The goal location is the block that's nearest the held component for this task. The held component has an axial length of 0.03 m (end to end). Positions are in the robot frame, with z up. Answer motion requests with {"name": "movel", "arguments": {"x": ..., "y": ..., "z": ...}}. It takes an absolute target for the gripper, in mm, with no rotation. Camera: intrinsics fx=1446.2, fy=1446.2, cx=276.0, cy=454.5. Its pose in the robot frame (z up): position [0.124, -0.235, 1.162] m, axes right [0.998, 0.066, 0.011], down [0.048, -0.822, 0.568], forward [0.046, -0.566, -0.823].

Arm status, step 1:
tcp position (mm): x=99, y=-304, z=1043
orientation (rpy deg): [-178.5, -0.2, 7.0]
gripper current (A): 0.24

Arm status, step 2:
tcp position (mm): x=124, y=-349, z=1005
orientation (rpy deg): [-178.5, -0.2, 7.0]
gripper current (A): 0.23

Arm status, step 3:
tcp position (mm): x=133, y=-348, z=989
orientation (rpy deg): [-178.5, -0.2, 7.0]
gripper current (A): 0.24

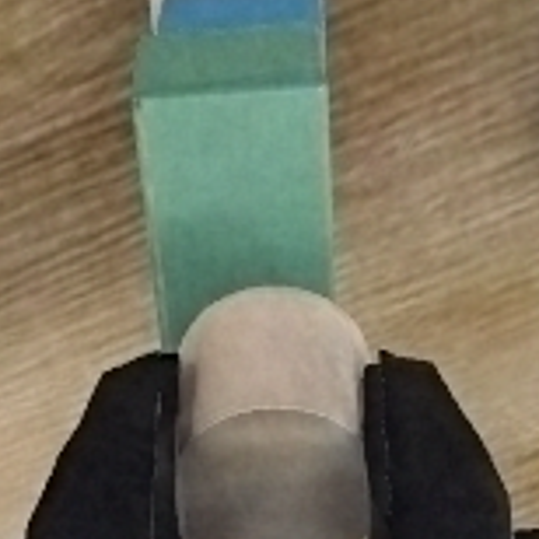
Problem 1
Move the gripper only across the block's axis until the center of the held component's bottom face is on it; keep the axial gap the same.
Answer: {"name": "movel", "arguments": {"x": 128, "y": -347, "z": 989}}
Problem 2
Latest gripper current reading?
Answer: 0.24 A
